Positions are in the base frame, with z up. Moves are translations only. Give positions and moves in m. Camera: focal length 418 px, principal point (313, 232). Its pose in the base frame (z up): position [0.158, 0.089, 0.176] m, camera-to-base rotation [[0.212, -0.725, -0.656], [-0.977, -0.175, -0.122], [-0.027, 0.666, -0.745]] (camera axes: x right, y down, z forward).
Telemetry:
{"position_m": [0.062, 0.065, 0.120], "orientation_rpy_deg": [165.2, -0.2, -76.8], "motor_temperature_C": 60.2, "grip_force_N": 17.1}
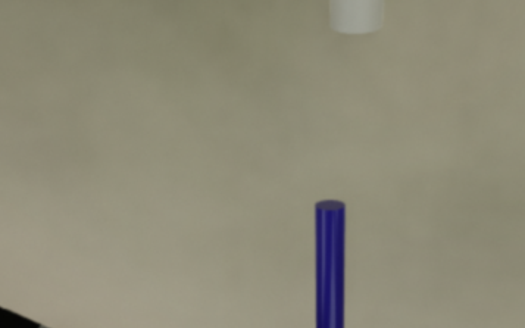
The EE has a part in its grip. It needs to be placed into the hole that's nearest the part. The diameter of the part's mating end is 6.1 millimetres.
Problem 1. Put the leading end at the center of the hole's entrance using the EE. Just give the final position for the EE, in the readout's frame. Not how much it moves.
[0.093, 0.068, 0.114]

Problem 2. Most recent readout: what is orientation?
[165.2, -0.2, -76.8]
